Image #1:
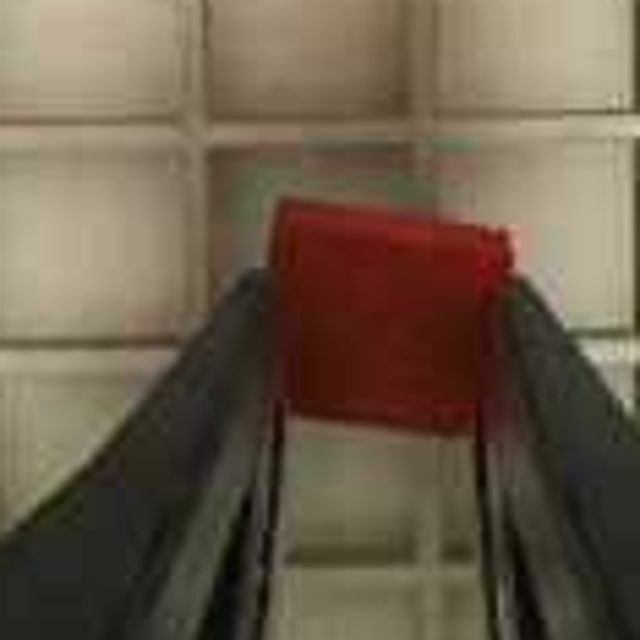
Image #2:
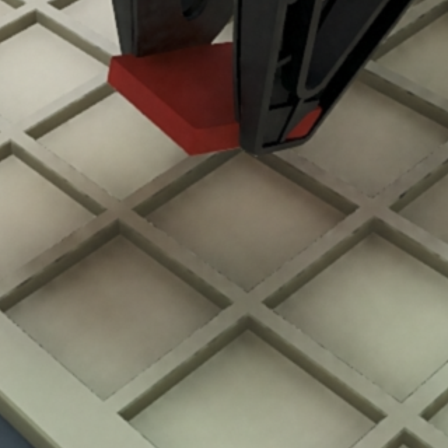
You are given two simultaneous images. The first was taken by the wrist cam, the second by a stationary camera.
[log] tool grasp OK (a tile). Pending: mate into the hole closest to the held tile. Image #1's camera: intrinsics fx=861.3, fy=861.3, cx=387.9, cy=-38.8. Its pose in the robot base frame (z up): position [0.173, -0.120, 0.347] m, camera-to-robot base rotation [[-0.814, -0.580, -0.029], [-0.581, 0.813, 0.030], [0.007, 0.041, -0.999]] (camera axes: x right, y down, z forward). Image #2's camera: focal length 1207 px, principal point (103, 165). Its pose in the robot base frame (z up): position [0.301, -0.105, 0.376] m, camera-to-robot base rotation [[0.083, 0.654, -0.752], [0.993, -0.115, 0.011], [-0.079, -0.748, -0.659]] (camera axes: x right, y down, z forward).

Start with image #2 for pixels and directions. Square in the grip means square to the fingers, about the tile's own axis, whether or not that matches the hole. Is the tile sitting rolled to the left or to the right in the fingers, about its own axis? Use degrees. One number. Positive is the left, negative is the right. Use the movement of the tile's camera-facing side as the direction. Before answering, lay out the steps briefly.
Across its leading end, its midline runs from (145, 118) to (270, 99)
Square in the fingers, that would run from (153, 124) to (262, 93)
So it's rolled about 10° to the left
So: 10
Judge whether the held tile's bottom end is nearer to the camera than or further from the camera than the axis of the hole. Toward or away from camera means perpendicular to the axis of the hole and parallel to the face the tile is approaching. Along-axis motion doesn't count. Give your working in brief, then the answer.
Image #2: leading end at (209, 108), hole at (244, 208)
Image #1: leading end at (375, 304), hole at (311, 245)
Let g be the gap along the axis, d the offset away from image #2's camera, and s the offset to the right in image #2
s ≈ -5.5 mm
In image #2 it looks 16.2 mm out along the axis: 0.72 g + 0.69 d + 0.01 s = 16.2
In image #1 it looks 8.3 mm across the axis (right is positive): 0.85 d - 0.52 s = 8.3
Solving: g = 16.4 mm, d = 6.4 mm
So: Further
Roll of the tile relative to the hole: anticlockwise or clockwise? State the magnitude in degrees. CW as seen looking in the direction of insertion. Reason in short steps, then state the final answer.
Across its leading end, its midline runs from (145, 118) to (270, 99)
Matched to the hole, that would run from (154, 125) to (261, 92)
So it's rolled about 11° clockwise
So: 11 degrees clockwise
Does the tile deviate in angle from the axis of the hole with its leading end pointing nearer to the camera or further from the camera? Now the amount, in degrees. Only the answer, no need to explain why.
12 degrees nearer
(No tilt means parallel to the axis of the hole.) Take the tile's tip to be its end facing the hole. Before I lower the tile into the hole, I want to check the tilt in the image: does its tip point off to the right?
No
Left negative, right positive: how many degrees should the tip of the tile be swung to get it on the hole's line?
12°
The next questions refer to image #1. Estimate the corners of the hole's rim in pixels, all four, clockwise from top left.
(207, 146), (412, 143), (414, 344), (211, 347)
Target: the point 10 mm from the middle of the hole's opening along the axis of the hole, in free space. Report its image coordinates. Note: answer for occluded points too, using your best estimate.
(304, 277)
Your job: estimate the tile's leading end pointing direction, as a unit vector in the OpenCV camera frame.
[0.00, -0.33, 0.94]
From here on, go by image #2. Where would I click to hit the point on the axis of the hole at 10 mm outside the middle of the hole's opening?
(244, 163)
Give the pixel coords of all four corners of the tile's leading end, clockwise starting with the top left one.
(104, 82), (227, 65), (317, 135), (189, 158)
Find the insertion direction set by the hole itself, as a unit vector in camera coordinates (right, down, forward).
[0.08, 0.75, 0.66]
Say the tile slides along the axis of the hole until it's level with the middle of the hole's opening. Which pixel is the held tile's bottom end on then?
(211, 182)
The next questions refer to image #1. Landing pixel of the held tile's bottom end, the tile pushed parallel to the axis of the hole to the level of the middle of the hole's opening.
(376, 249)
